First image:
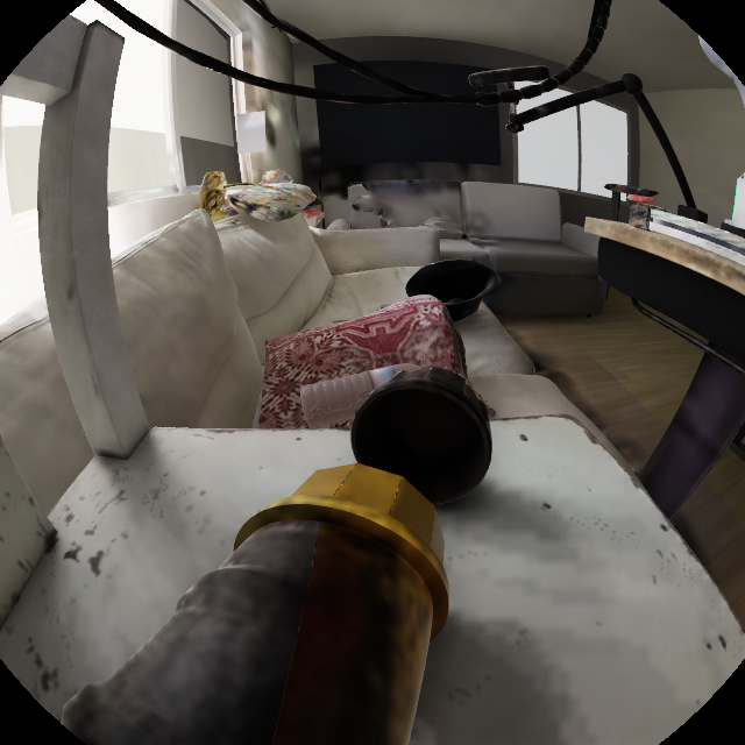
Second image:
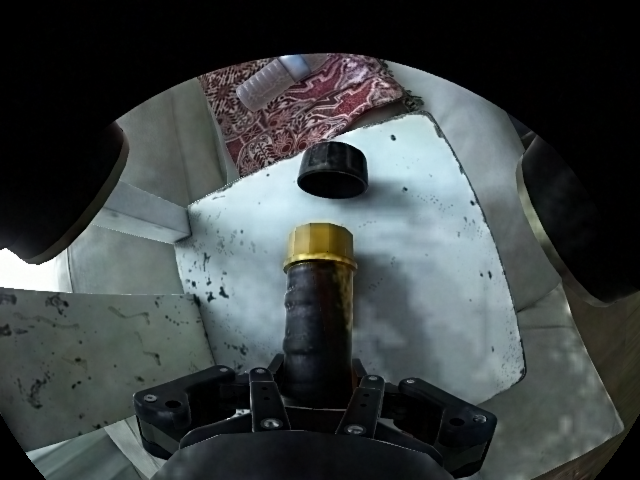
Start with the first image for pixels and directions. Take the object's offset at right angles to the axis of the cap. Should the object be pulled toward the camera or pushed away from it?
pulled
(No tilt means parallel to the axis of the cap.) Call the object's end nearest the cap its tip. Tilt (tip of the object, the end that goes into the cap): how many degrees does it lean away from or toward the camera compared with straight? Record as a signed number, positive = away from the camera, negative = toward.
15°
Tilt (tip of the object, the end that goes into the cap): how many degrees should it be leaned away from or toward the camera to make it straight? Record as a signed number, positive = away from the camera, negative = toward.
-15°
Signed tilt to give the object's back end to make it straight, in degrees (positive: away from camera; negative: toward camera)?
+15°
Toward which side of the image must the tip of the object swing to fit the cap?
Right
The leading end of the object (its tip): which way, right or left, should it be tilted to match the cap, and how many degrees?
Right, 2°
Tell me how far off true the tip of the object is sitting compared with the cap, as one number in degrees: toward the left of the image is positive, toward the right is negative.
2°
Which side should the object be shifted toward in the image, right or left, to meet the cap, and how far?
Right, 4.2 mm
